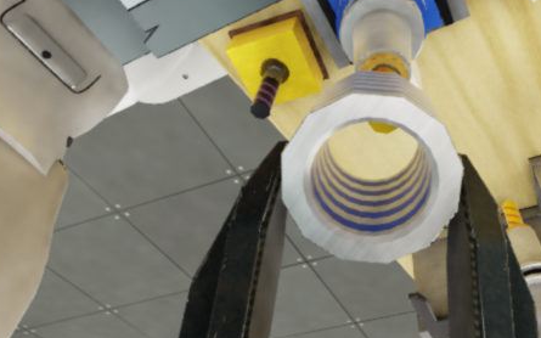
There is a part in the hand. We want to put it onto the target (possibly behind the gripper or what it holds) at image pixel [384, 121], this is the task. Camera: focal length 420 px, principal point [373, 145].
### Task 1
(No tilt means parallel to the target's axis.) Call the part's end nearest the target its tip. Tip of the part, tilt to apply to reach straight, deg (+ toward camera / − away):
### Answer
21°
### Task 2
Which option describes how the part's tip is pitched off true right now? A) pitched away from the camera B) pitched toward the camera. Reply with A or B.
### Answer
A
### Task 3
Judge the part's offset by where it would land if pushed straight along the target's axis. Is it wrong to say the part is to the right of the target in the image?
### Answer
Yes
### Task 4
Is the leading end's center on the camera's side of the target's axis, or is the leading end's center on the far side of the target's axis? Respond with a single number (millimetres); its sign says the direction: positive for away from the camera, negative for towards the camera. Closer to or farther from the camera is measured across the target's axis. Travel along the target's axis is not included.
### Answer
-0.3
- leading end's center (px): [373, 136]
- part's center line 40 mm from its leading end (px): [371, 177]
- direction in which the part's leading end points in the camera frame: [0.01, -0.30, 0.96]
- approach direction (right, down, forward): [0.00, -0.62, 0.78]
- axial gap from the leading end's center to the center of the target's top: 9.4 mm
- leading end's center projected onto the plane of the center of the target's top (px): [373, 121]
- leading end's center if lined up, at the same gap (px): [385, 136]
